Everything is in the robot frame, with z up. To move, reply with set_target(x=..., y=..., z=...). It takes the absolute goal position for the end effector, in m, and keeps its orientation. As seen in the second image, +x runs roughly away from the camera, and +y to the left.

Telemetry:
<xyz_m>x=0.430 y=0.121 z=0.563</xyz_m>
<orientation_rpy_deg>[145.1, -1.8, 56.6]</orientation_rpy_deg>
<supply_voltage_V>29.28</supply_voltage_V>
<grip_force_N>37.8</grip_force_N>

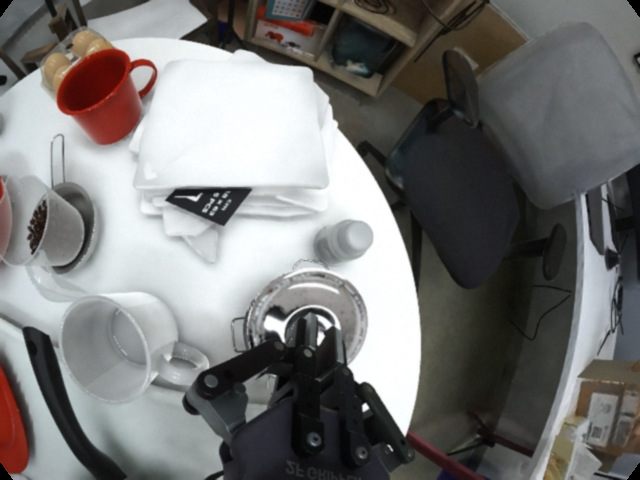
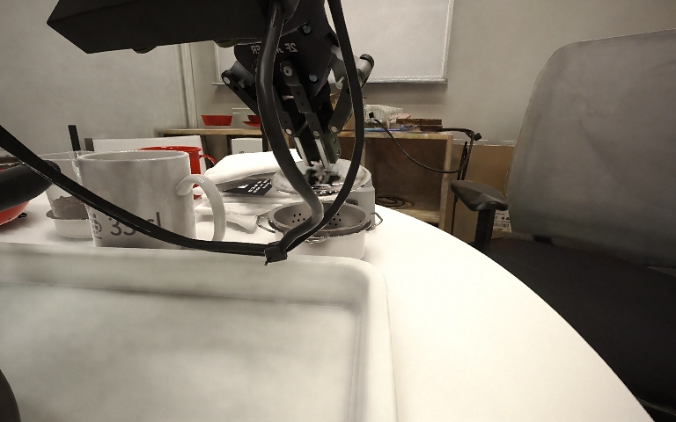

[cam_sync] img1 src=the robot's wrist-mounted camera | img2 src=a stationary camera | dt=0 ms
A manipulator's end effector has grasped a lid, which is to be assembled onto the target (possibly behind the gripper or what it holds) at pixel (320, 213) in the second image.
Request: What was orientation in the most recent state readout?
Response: [145.1, -1.8, 56.6]
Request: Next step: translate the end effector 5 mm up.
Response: set_target(x=0.430, y=0.121, z=0.568)
